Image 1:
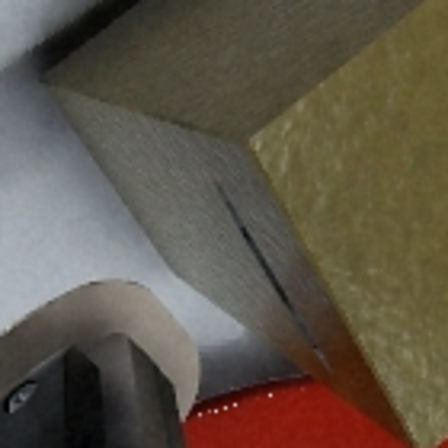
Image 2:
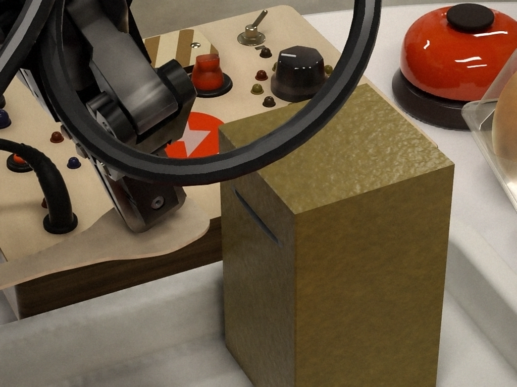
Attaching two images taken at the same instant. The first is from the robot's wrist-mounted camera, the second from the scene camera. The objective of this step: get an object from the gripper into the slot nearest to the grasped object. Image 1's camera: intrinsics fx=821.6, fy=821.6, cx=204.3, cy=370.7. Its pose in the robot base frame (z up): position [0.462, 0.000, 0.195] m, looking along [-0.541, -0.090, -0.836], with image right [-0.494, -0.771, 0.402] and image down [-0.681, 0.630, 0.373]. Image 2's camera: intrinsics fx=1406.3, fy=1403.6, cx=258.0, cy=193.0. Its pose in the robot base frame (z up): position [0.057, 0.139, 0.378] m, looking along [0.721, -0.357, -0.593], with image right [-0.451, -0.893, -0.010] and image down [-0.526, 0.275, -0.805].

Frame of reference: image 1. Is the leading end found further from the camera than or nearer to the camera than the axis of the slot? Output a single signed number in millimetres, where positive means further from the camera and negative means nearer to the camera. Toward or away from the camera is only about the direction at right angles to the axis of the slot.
-7.2
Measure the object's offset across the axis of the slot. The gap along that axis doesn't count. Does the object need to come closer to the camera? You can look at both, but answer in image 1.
No.
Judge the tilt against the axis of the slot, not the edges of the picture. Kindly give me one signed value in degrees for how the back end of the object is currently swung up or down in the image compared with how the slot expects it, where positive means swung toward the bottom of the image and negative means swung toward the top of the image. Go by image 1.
+4°
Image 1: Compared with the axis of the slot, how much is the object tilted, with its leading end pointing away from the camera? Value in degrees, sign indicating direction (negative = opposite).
0
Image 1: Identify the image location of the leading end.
[172, 316]
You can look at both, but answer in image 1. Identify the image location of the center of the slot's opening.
[275, 284]
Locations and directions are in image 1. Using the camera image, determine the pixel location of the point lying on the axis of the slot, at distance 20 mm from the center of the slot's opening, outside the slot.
[175, 365]
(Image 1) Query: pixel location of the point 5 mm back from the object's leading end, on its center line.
[147, 339]
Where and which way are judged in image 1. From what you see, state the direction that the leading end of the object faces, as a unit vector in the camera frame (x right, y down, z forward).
[0.72, -0.69, 0.09]
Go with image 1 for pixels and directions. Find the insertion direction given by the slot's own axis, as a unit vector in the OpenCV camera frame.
[0.77, -0.63, 0.09]
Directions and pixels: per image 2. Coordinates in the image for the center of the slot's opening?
[256, 218]
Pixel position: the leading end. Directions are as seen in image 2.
[201, 210]
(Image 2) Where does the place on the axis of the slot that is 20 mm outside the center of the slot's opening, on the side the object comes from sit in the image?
[202, 234]
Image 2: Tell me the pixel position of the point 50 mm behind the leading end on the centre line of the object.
[65, 253]
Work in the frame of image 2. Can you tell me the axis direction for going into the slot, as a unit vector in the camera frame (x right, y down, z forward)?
[0.89, -0.27, 0.36]
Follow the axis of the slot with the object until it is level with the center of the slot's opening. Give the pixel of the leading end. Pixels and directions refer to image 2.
[244, 196]
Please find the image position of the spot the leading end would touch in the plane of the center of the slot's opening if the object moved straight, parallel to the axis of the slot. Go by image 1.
[259, 246]
